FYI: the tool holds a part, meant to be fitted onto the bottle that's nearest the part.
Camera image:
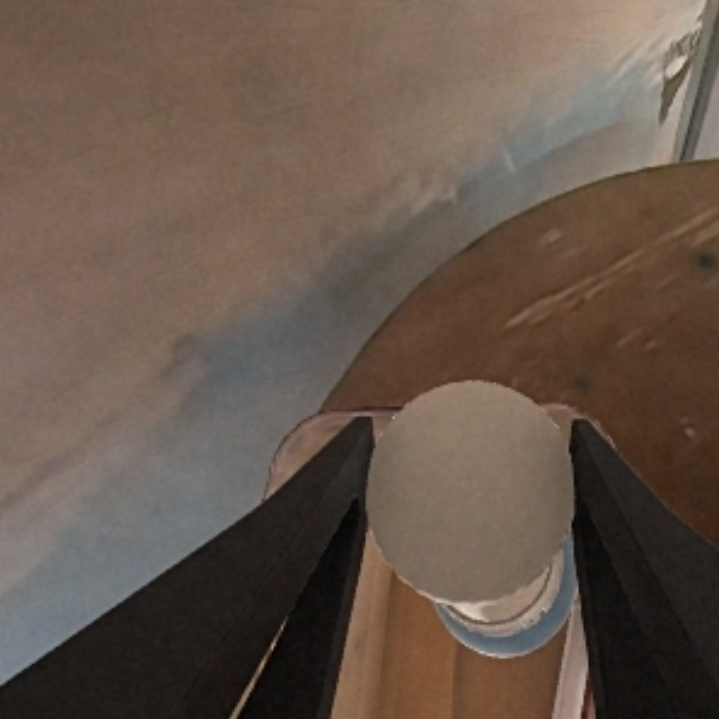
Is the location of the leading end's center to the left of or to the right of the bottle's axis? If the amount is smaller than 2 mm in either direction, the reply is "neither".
neither
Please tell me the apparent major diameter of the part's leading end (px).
207 px
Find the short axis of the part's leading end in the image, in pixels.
192 px
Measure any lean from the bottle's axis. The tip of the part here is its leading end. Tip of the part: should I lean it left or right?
Right.
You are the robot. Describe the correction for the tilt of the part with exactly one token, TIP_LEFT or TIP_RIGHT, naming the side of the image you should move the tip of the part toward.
TIP_RIGHT
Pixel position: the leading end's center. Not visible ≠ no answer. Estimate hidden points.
(471, 494)
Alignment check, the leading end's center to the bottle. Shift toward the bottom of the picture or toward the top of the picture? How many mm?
Down, 7 mm
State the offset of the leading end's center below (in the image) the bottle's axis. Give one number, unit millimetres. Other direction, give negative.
-7
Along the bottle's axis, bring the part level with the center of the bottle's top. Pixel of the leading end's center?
(489, 522)
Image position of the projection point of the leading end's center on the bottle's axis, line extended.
(471, 529)
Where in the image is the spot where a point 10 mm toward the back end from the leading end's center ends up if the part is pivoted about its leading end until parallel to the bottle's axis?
(464, 484)
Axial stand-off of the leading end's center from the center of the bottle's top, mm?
Unclear from nearly end-on: roughly 30 to 48 mm. A look from the side would settle it.
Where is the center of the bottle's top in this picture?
(490, 549)
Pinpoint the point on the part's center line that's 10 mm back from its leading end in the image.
(471, 483)
